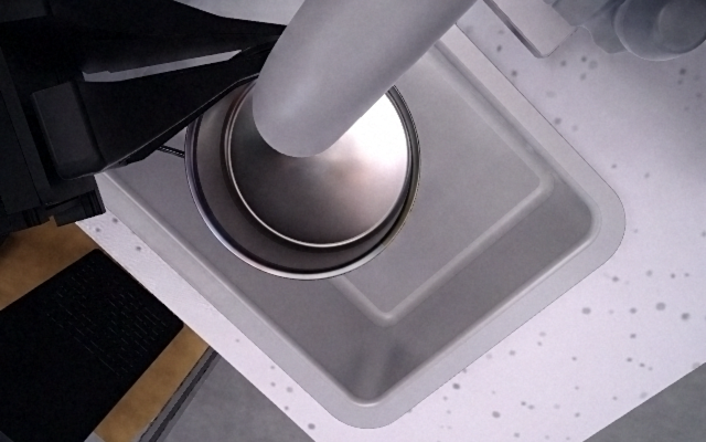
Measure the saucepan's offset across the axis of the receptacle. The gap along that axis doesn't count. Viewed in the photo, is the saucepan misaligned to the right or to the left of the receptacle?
Right
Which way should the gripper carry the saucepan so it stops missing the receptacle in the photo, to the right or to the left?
It should carry it to the left.
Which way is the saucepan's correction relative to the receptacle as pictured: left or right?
Left
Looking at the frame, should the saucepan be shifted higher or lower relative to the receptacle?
Lower
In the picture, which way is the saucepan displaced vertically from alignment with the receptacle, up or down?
Up
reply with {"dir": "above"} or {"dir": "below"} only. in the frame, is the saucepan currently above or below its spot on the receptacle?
{"dir": "above"}
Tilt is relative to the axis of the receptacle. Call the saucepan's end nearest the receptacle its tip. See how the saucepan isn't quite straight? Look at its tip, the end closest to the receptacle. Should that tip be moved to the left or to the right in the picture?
Left
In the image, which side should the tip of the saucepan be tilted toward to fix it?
Left
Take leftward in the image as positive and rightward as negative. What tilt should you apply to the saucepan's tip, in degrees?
2°
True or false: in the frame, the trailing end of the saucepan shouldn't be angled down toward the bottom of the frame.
False
